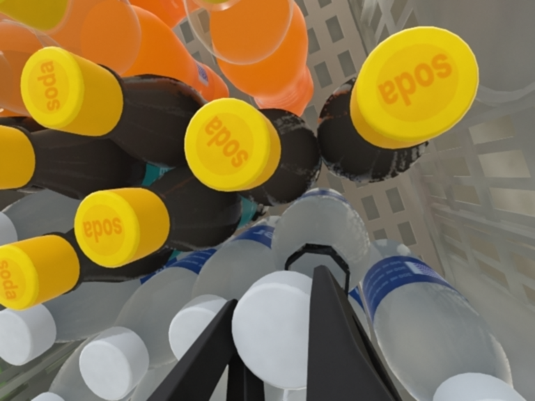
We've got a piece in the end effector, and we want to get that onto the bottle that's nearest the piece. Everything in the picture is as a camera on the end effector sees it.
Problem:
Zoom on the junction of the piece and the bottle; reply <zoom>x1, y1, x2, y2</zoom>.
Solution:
<zoom>170, 220, 350, 400</zoom>
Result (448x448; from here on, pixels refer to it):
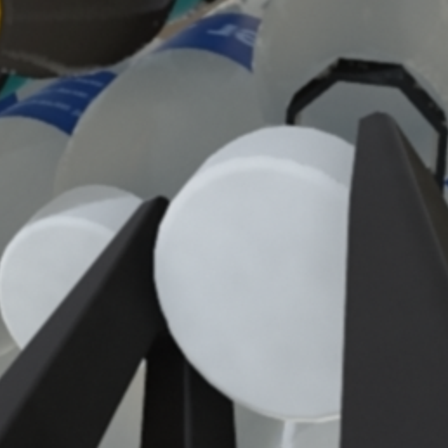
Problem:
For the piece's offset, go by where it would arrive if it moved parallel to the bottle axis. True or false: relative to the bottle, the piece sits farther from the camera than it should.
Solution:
True
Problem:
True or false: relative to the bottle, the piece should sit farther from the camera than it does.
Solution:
False
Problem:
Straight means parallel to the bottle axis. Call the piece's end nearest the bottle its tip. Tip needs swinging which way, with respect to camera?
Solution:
Toward the camera.
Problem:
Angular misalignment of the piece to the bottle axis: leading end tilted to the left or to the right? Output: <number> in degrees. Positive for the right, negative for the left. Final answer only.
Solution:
6
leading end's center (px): [299, 241]
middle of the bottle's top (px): [362, 152]
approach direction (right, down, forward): [0.23, -0.10, 0.97]
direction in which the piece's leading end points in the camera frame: [0.32, -0.04, 0.95]
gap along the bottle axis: 15.0 mm
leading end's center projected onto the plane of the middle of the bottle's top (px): [312, 186]
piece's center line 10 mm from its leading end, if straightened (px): [286, 291]
